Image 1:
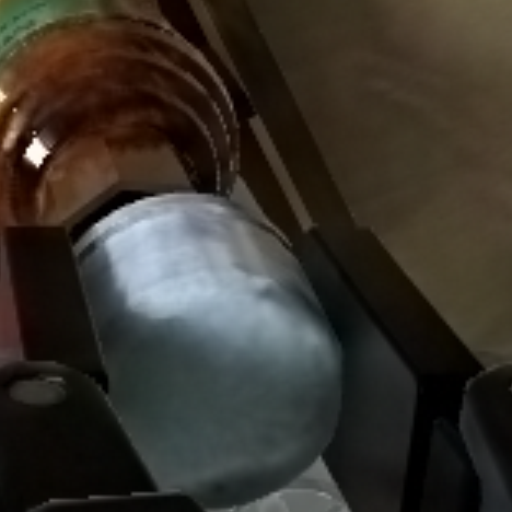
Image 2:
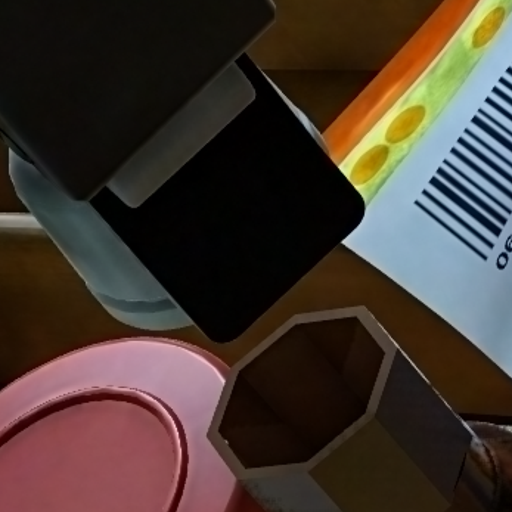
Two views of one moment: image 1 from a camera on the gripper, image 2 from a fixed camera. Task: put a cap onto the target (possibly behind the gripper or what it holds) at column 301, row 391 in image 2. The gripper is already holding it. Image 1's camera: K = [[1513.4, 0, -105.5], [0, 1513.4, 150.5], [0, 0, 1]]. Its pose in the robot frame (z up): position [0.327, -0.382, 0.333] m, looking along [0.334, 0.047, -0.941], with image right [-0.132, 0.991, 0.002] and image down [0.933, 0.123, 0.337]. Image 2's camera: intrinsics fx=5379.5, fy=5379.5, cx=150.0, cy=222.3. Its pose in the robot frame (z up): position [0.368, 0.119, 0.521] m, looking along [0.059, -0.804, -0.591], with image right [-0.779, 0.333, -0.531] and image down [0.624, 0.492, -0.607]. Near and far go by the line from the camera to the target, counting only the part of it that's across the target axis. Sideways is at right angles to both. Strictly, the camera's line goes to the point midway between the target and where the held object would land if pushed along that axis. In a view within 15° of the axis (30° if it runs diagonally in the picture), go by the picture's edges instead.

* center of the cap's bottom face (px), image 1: [177, 313]
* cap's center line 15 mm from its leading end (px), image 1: [202, 375]
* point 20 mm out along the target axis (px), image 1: [168, 332]
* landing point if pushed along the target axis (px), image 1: [142, 228]
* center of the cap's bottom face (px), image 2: [213, 221]
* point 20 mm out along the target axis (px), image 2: [205, 282]
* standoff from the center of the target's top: 25 mm
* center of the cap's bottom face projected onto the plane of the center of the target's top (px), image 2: [333, 360]
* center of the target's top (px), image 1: [142, 263]
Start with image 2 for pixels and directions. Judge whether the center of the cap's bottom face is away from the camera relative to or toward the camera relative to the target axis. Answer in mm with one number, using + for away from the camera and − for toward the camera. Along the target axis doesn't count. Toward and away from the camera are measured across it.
0
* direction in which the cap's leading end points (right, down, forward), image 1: [0.00, -0.33, 0.95]
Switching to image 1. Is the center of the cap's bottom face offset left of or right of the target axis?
right
